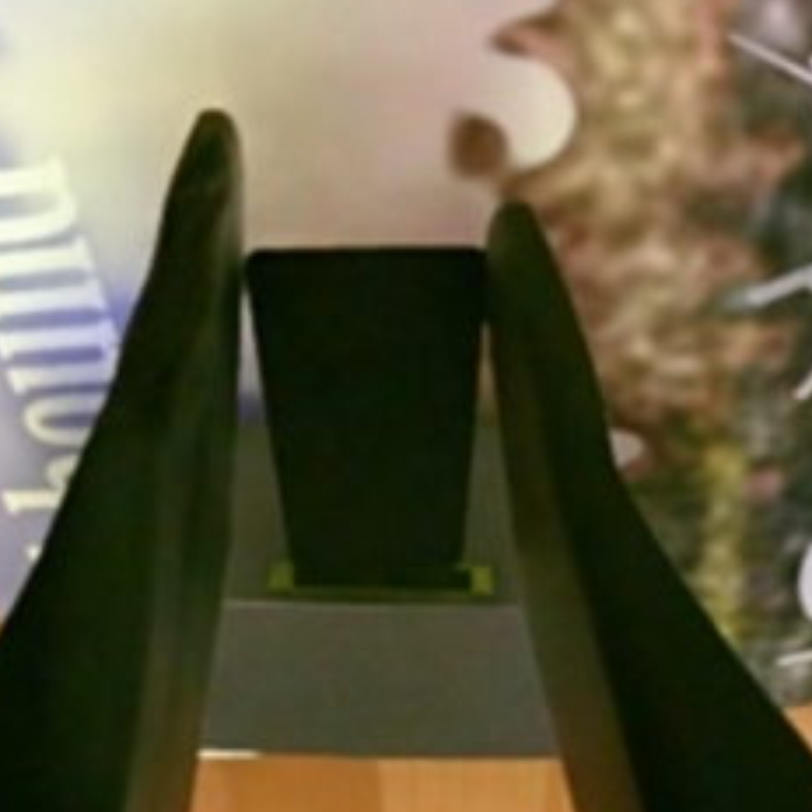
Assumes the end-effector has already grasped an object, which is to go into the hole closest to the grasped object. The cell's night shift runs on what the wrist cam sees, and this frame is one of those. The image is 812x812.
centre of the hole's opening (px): (380, 578)
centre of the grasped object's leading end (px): (377, 561)
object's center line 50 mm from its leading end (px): (369, 355)
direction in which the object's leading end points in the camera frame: [0.04, 0.65, 0.76]
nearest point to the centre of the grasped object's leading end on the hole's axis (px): (380, 544)
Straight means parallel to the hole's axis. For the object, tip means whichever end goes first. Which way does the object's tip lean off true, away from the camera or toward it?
Away
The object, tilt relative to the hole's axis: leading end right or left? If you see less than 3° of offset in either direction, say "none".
none
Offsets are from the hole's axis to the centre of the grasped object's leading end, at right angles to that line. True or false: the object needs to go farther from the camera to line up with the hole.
True
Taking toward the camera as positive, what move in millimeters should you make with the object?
-3.8 mm
